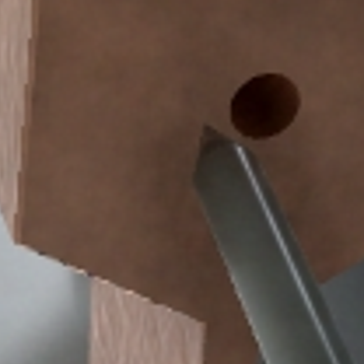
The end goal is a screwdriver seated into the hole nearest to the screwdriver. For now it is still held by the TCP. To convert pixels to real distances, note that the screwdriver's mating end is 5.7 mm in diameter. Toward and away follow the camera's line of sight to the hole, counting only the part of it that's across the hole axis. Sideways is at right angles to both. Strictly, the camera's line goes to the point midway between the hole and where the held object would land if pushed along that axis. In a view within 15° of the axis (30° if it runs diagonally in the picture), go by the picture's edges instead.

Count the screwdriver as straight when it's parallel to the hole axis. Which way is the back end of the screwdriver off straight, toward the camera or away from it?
Away from the camera, by 6°.

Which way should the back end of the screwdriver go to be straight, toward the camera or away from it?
Toward the camera, by 6°.

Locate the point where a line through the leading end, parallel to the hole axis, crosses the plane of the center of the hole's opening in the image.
[188, 99]

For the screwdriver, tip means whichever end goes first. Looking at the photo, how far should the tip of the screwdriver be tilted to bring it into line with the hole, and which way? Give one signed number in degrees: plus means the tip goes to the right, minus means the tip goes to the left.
-7°

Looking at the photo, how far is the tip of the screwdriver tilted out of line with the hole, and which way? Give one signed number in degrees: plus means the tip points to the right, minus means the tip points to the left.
7°

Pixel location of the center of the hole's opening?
[265, 106]

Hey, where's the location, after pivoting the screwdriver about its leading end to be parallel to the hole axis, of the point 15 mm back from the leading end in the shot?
[264, 213]

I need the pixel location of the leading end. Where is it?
[203, 122]

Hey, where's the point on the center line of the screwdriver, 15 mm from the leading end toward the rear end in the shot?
[254, 239]

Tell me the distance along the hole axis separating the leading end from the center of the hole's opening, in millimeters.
4

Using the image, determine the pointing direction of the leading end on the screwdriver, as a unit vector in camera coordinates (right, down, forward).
[-0.36, -0.53, 0.77]

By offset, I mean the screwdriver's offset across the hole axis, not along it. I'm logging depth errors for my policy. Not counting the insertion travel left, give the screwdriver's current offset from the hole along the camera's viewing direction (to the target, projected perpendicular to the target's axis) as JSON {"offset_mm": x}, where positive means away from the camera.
{"offset_mm": -5}

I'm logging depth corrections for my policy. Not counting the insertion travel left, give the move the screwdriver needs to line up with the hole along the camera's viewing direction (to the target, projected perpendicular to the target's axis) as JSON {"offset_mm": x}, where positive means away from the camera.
{"offset_mm": 5}
